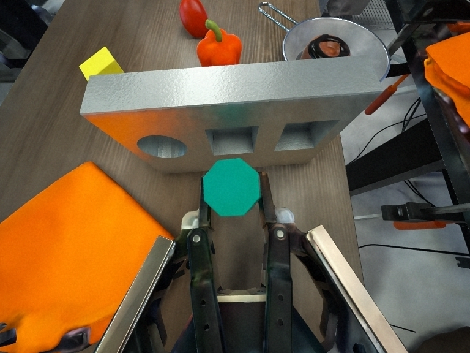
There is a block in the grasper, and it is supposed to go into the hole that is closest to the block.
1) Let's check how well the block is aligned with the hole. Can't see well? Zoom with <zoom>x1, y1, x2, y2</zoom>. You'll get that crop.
<zoom>180, 110, 320, 250</zoom>
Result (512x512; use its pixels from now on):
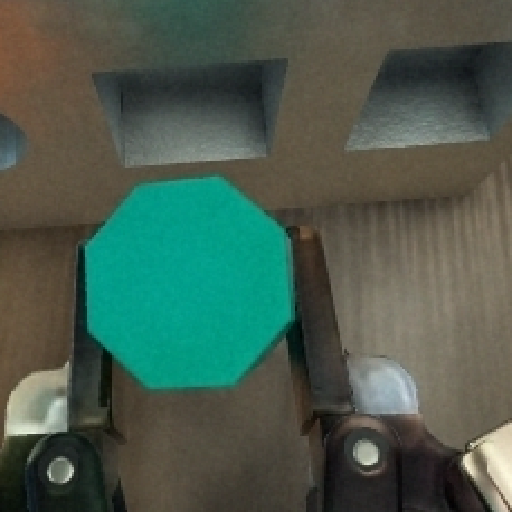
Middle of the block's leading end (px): (201, 199)
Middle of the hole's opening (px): (193, 120)
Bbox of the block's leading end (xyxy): [129, 173, 255, 218]
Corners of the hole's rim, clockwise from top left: (90, 72), (289, 58), (269, 156), (122, 167)
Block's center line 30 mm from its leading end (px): (209, 343)
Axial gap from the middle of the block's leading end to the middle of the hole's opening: 18.7 mm
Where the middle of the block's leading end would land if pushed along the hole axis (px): (195, 121)
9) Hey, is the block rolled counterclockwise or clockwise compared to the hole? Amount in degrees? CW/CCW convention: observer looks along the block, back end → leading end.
Counterclockwise, 12 deg
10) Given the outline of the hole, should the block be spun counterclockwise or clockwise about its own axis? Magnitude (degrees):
Clockwise, 12 deg
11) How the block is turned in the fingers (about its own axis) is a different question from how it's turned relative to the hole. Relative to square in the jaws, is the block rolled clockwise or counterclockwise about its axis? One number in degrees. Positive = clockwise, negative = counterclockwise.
-12
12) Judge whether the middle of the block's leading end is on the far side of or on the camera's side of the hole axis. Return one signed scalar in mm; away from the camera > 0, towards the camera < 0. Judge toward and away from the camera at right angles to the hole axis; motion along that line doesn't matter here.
0.3
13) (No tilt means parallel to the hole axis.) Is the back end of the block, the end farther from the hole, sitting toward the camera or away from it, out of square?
Away from it
